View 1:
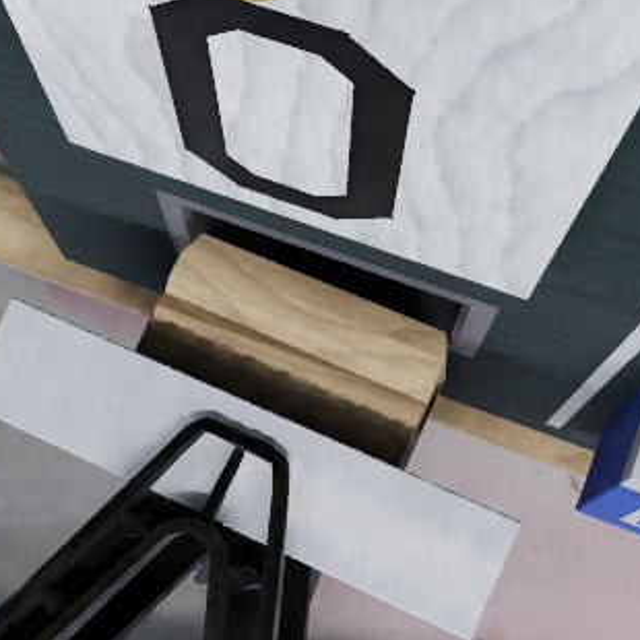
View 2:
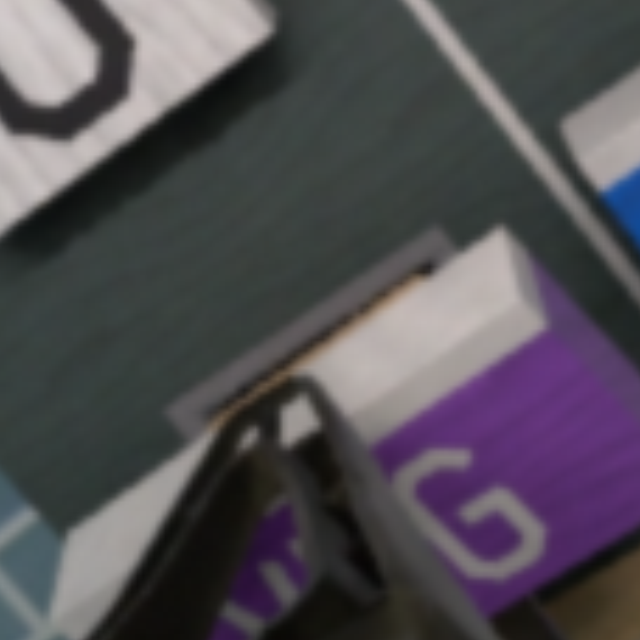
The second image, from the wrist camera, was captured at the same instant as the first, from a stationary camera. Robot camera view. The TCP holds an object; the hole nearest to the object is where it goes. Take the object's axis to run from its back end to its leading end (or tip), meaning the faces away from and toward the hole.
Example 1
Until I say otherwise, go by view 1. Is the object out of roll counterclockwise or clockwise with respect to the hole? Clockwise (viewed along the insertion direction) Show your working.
Across its leading end, its midline runs from (208, 243) to (450, 342)
Matched to the hole, that would run from (207, 241) to (450, 344)
So it's rolled about 3° counterclockwise
=> Counterclockwise
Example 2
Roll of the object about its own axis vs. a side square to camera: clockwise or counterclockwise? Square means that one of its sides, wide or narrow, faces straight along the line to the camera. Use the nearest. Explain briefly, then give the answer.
Across its leading end, its midline runs from (208, 243) to (450, 342)
Square to the camera, that would run from (206, 238) to (449, 345)
So it's rolled about 10° counterclockwise
=> Counterclockwise
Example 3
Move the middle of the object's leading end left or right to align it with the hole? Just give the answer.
Left
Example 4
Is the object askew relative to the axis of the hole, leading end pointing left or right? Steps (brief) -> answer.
Leading end at (326, 291)
30 mm back along its center line: (241, 480)
If it were straight, that would be at (250, 483)
The difference has a component of 10.0 px left
At about 7.07 px/mm, that's 10.0 / 7.07 = 1.4 mm
Its back end leans asin(1.4 / 30) = 3° that way, so its leading end points right
=> Right
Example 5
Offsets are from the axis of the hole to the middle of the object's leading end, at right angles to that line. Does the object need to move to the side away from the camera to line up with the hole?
Yes
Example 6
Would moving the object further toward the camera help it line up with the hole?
No
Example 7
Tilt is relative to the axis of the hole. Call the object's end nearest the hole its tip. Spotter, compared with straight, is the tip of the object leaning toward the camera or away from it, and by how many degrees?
Toward the camera, 7°
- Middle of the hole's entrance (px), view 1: (321, 277)
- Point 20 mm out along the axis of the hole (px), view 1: (272, 401)
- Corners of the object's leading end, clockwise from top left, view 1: (198, 229), (451, 332), (450, 352), (218, 256)
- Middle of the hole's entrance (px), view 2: (354, 390)
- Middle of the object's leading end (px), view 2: (352, 379)
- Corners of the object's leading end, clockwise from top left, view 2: (216, 413), (420, 267), (493, 343), (289, 482)
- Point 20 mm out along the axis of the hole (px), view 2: (356, 465)
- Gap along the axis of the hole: 2.6 mm
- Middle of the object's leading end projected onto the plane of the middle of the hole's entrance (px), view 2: (352, 370)
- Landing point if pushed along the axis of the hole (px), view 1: (333, 275)
